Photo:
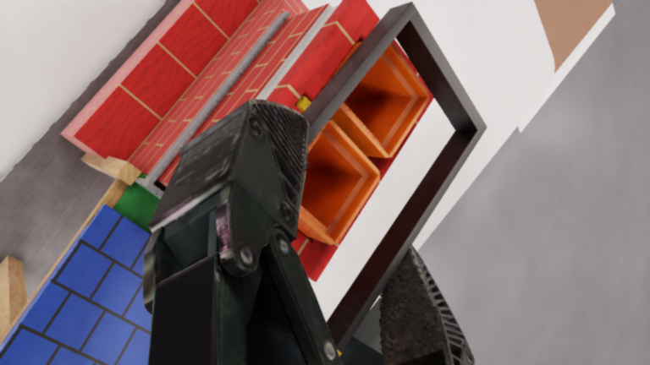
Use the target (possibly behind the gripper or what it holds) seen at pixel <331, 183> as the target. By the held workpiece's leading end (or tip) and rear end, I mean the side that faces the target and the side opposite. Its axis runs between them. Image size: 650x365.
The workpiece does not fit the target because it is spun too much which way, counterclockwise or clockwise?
clockwise
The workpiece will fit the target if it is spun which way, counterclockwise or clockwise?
counterclockwise
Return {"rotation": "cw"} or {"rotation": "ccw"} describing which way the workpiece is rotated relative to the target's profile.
{"rotation": "cw"}
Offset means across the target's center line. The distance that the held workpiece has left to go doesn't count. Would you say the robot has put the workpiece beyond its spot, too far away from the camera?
Yes
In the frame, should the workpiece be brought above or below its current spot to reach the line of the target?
Above
